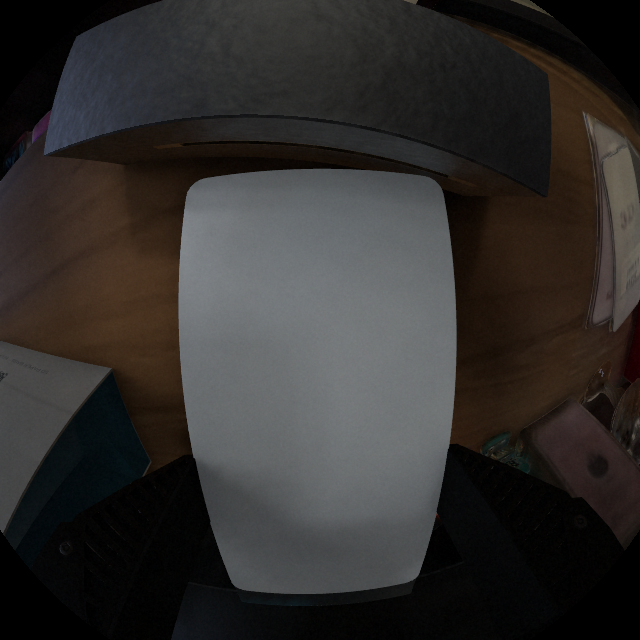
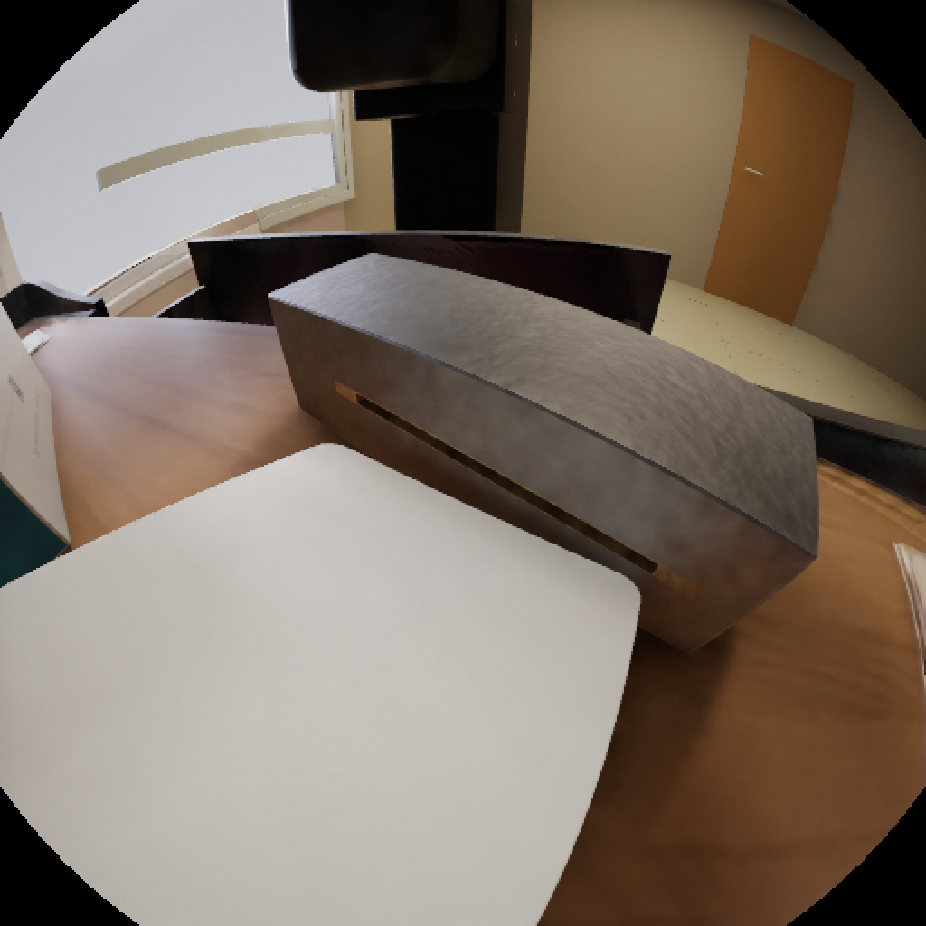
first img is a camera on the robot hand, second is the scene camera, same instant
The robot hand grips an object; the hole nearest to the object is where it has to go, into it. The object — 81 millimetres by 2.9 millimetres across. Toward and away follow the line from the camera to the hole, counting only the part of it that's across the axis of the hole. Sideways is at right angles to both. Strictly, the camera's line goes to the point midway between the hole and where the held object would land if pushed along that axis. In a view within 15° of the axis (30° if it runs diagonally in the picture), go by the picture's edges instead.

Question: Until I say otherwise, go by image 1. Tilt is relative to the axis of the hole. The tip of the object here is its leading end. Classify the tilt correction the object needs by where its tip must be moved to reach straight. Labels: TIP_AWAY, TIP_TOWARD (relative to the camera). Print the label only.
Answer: TIP_TOWARD
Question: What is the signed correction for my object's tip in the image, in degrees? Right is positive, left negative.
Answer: 7°
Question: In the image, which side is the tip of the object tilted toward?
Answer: Left
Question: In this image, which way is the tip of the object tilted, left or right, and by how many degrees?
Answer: Left, 7 degrees
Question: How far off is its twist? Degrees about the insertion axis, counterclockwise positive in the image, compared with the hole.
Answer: +2
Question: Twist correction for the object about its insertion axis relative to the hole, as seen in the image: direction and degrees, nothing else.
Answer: clockwise 2°
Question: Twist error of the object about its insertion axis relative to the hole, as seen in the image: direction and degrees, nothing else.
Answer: counterclockwise 2°
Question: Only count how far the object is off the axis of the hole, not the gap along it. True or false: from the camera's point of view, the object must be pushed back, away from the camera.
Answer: False
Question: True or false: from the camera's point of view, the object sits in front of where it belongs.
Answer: False
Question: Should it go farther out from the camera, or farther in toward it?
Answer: Farther in toward the camera, 7.4 mm.
